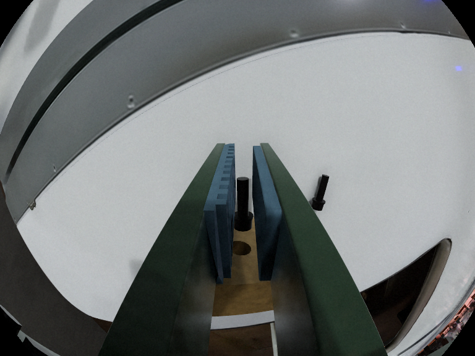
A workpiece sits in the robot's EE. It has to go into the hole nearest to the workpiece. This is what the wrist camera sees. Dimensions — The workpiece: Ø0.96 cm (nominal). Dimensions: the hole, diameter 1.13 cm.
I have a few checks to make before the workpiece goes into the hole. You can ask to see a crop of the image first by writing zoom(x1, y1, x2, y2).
zoom(190, 140, 320, 270)
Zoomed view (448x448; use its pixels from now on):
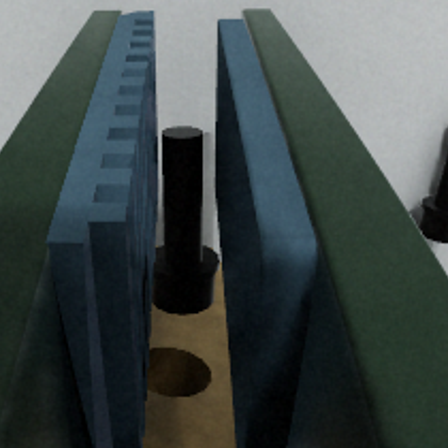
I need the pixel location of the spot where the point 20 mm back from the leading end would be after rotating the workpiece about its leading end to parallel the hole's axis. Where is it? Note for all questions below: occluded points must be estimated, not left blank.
[208, 157]
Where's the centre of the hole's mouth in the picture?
[171, 371]
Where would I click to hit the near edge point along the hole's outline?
[166, 396]
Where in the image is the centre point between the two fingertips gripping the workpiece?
[182, 105]
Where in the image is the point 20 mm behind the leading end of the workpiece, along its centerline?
[182, 155]
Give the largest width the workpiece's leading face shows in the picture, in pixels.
62 px
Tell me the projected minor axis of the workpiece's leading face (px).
32 px
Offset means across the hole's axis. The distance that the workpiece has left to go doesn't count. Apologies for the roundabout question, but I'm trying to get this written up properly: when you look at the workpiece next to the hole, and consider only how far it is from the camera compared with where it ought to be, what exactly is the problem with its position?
It's too far from the camera
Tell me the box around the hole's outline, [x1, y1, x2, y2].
[130, 347, 211, 396]
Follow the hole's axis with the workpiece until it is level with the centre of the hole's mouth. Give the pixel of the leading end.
[171, 360]
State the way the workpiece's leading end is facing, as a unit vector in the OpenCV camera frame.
[0.01, 0.96, 0.28]
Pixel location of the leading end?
[182, 298]
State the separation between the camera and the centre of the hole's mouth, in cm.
9.0 cm
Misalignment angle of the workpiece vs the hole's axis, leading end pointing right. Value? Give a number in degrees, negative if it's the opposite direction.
9
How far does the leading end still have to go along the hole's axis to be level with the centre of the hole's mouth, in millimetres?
10.4 mm
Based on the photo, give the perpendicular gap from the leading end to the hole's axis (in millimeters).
2.6 mm
